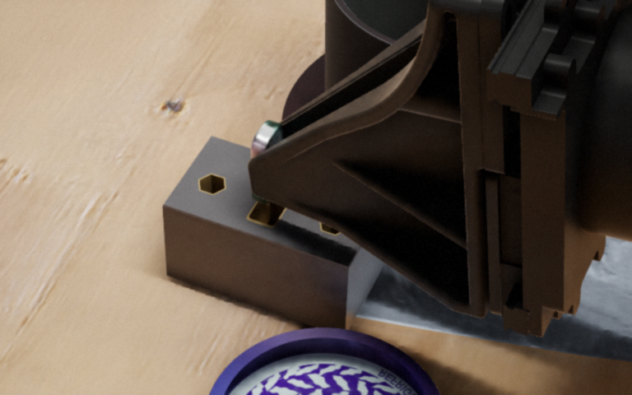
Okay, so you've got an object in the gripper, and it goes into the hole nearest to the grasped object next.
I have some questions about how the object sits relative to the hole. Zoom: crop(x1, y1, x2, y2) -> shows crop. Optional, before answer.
crop(170, 80, 330, 240)
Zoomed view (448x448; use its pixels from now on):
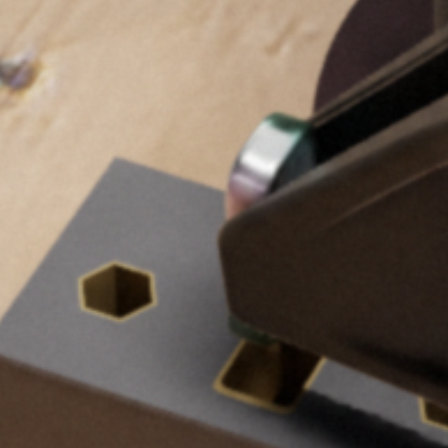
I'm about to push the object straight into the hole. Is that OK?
No. Roll the object 2 degrees counterclockwise, as seen from its tail end. Move the object 1 mm right and 2 mm towards the camera. Then slide it straight in.
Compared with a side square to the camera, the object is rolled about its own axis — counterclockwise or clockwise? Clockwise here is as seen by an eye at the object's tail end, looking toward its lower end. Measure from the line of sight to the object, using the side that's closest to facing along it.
Clockwise
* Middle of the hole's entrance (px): (285, 346)
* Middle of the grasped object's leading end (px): (273, 318)
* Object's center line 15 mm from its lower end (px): (272, 215)
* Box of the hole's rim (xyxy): [217, 285, 353, 409]
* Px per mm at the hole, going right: 9.8
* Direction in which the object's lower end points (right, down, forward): [-0.01, 0.69, 0.72]
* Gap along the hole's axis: 2 mm
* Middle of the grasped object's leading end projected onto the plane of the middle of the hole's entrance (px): (273, 329)
